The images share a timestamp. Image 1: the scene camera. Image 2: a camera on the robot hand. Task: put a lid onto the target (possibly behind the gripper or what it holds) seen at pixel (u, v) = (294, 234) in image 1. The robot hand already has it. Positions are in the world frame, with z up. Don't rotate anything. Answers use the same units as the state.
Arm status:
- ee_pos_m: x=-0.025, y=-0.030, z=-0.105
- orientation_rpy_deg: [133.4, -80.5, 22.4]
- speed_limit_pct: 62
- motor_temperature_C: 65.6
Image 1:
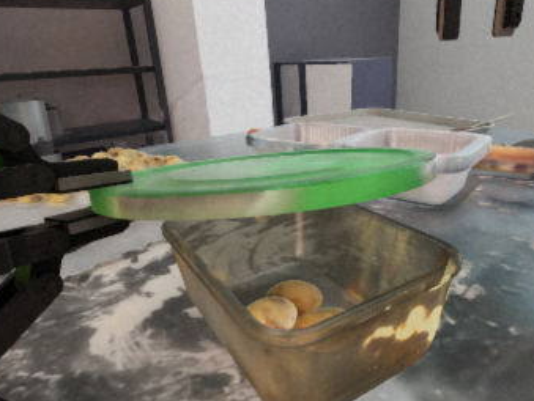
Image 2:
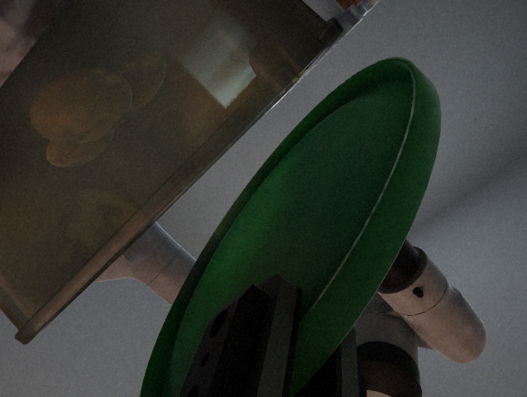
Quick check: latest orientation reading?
[133.4, -80.5, 22.4]
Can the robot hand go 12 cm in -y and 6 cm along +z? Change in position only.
x=0.000, y=-0.120, z=0.060
